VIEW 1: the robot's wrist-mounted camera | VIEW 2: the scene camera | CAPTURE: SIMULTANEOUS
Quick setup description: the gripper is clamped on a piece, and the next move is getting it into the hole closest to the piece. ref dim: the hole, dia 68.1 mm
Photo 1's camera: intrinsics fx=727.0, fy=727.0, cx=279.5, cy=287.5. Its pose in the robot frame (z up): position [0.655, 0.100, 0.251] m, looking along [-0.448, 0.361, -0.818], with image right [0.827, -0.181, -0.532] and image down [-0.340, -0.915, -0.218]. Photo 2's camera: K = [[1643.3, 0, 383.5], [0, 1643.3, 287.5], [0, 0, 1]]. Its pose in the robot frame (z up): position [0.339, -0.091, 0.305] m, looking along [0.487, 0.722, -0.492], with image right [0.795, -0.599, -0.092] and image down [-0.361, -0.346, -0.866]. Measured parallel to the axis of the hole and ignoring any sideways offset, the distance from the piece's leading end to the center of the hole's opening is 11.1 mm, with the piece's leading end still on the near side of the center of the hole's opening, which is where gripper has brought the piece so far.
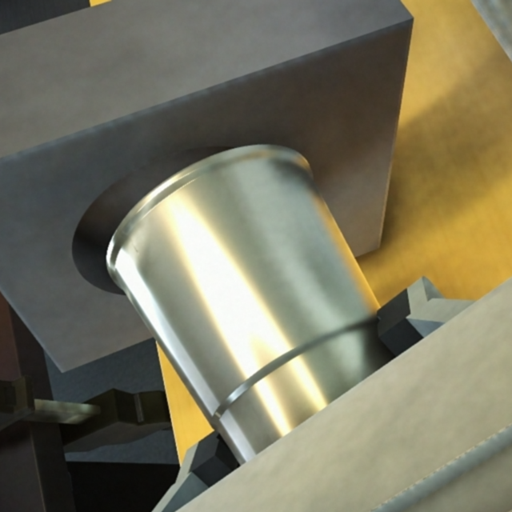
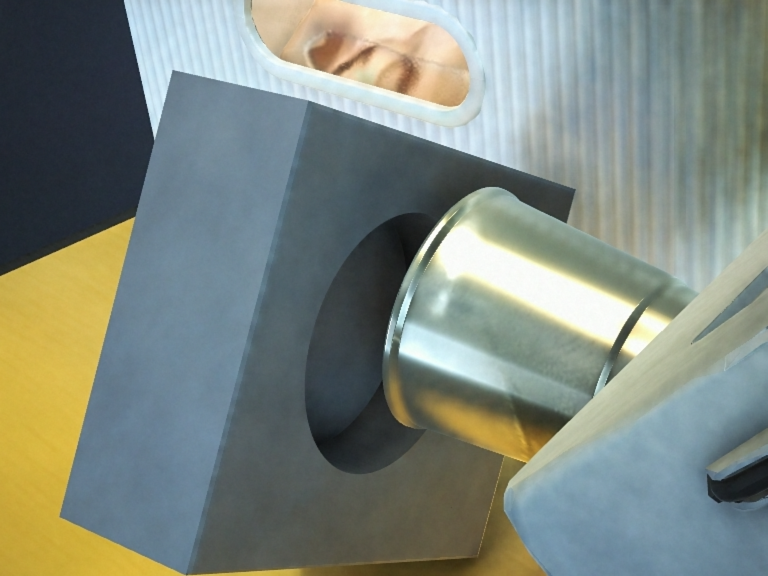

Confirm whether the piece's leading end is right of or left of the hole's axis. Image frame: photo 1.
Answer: Right
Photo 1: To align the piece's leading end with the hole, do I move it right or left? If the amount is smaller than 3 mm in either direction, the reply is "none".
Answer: Left
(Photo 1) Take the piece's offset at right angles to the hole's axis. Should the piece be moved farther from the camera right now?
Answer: Yes
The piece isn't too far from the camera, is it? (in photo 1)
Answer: No, it isn't.
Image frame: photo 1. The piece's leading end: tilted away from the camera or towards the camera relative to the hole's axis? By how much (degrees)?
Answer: Towards, 6 deg
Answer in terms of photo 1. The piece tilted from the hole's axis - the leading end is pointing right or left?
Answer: Left
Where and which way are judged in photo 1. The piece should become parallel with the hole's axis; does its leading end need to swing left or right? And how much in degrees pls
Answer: Right, 5 deg
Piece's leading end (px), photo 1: (212, 223)
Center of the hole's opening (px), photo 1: (183, 228)
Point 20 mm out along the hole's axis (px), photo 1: (206, 279)
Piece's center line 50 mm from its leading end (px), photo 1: (298, 370)
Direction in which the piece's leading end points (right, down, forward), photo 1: [-0.48, -0.80, 0.37]
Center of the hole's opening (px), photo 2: (391, 344)
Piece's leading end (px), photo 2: (455, 307)
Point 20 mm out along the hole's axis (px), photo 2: (456, 365)
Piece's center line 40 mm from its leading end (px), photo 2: (594, 364)
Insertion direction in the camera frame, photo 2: [-0.79, -0.24, 0.56]
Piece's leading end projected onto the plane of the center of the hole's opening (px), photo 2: (419, 297)
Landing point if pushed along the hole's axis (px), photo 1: (198, 195)
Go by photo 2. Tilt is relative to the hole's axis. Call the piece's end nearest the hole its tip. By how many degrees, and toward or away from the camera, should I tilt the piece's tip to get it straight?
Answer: 6 degrees, away from the camera.
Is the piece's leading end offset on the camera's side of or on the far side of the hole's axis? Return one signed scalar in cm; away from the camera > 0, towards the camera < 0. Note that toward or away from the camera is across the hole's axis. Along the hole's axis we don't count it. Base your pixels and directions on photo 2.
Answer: +0.58
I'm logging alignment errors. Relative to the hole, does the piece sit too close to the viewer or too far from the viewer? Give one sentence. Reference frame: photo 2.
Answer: It sits too far from the viewer.
